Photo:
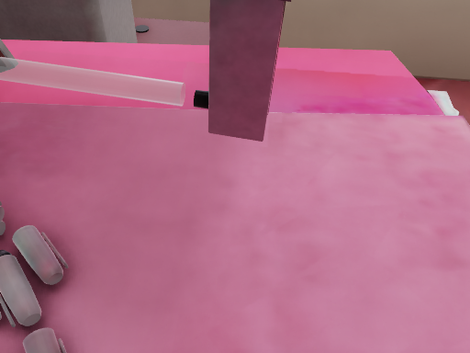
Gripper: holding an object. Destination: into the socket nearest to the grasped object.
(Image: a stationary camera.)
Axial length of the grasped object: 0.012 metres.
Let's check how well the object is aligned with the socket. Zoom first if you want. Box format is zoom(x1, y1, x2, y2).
zoom(140, 40, 240, 140)
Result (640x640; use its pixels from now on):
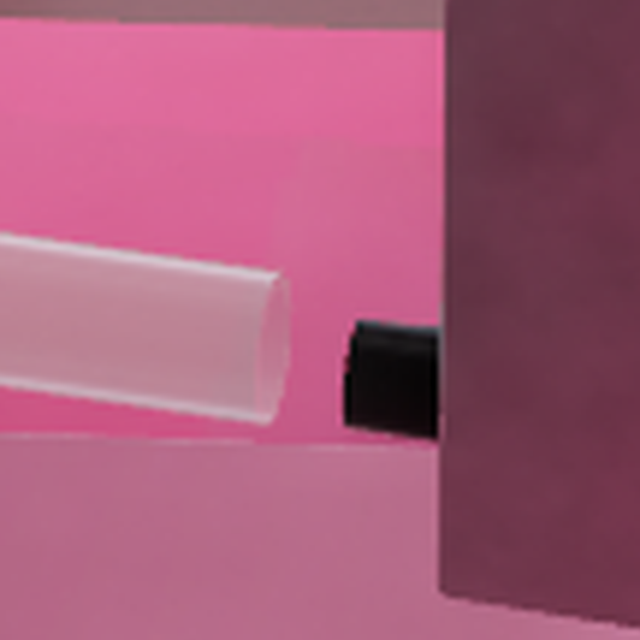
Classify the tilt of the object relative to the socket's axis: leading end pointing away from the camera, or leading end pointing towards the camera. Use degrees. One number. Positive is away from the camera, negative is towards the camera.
0
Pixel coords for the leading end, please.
(354, 374)
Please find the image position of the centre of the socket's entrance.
(273, 349)
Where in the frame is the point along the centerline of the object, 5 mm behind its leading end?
(431, 384)
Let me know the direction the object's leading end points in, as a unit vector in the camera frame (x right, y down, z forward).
[-0.99, -0.14, 0.07]
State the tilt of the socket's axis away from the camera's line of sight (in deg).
77°
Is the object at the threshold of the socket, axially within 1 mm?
no
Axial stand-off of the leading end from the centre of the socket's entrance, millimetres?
5.0 mm
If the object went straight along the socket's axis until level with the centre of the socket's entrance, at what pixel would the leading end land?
(277, 363)
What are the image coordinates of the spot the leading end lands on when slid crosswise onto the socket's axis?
(352, 360)
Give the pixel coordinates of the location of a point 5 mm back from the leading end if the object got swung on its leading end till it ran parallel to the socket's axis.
(431, 385)
